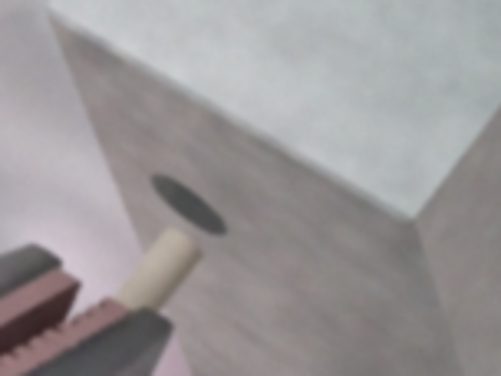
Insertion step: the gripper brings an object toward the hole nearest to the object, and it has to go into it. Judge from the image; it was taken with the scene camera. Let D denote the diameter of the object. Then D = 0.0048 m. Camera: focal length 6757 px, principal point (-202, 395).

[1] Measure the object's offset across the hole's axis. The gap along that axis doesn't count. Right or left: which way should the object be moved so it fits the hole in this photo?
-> left

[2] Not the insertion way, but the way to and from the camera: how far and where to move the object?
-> 9 mm farther from the camera
